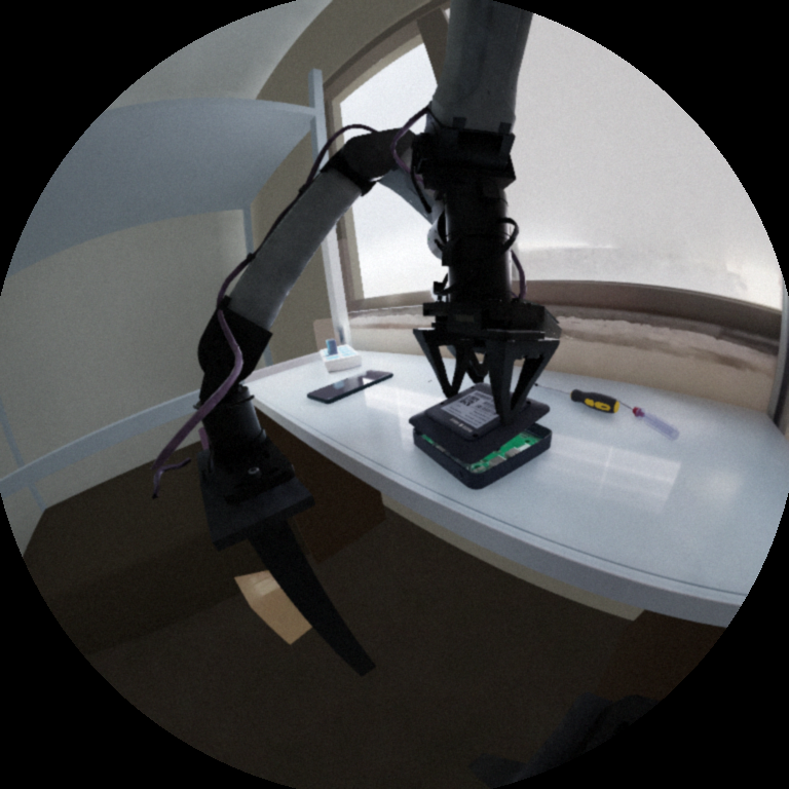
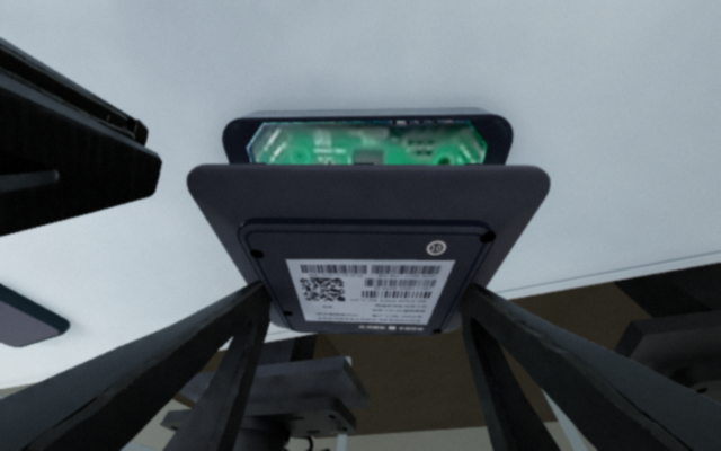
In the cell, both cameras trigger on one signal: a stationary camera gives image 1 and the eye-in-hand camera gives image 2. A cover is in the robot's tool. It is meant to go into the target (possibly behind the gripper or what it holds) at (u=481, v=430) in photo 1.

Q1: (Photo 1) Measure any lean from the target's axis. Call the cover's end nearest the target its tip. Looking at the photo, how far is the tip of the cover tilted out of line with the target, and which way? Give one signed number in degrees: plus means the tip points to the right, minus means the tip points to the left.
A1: 7°
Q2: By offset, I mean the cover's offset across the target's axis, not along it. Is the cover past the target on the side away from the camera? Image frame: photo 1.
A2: No
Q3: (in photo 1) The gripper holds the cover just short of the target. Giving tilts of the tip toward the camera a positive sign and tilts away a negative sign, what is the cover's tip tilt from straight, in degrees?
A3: -6°
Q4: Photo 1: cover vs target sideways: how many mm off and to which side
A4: 4.1 mm, left
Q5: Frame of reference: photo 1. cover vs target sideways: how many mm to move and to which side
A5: 4.1 mm, right
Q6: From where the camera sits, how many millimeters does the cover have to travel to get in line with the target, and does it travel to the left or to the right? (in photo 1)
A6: 4.1 mm, to the right
